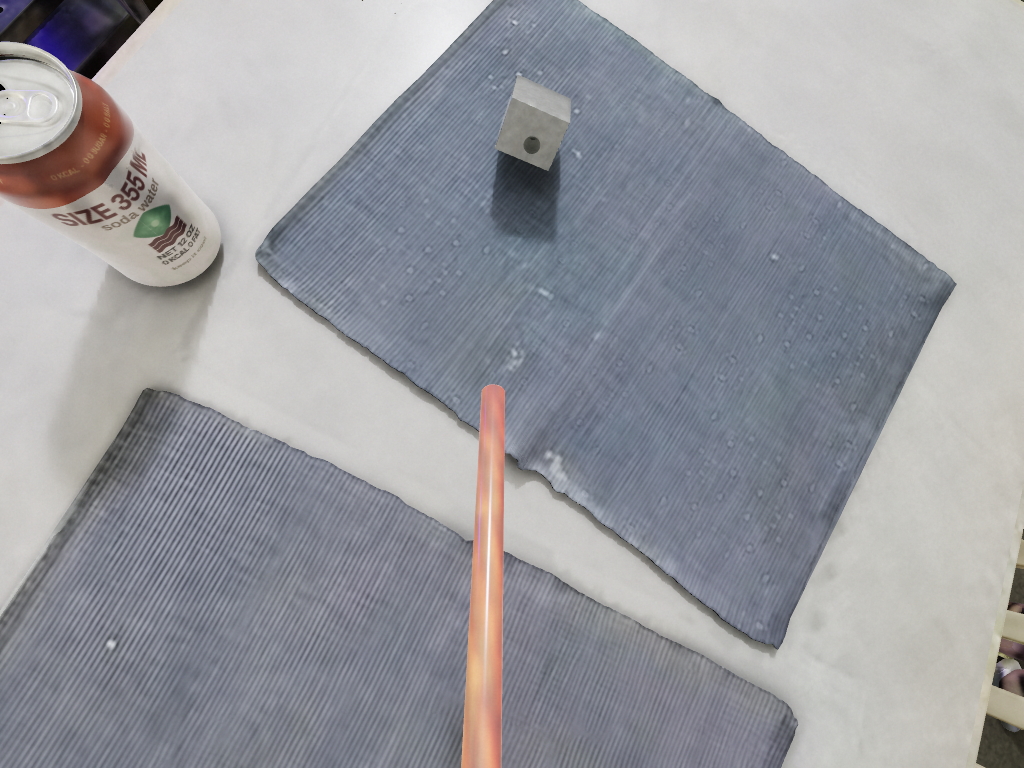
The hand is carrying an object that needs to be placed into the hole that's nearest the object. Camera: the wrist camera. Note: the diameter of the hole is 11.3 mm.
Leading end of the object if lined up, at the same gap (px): (493, 396)
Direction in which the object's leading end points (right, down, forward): [0.00, -0.75, 0.67]
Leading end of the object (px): (493, 391)

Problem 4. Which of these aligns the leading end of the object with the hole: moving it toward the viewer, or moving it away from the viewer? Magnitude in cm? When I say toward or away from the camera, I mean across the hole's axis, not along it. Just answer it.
0.28 cm away

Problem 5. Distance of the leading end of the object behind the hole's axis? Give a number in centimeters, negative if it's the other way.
-0.28
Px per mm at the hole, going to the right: 1.5

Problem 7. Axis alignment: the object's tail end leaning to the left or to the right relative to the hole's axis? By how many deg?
5° right

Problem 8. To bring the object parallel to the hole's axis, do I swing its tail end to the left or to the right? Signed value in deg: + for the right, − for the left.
-5

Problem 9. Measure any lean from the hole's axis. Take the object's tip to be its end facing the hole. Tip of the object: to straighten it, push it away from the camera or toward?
Toward

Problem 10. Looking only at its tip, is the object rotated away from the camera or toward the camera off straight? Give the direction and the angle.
Away from the camera, 2°
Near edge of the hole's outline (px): (533, 136)
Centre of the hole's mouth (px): (531, 145)
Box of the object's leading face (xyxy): [481, 383, 505, 399]
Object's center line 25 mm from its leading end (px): (491, 448)
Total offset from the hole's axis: 0.28 cm
